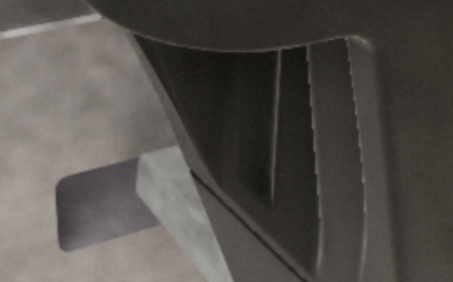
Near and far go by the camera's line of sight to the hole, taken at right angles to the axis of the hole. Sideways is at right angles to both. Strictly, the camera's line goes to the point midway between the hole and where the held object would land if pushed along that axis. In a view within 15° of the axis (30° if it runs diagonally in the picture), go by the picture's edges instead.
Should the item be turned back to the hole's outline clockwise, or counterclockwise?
counterclockwise
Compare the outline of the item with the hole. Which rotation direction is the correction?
Counterclockwise
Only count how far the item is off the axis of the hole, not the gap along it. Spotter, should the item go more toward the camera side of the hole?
No
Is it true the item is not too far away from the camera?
Yes
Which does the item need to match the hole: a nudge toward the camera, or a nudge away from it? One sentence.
It needs a nudge away from the camera.
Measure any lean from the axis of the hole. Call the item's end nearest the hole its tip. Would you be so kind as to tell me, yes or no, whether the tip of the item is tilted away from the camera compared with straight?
No
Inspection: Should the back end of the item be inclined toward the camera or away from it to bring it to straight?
The back end should be inclined 5° toward the camera.
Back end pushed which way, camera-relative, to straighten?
Toward the camera.
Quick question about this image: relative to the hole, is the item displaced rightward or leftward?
It's displaced rightward.
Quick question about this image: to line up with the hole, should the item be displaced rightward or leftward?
It should be displaced leftward.
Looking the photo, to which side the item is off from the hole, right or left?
Right
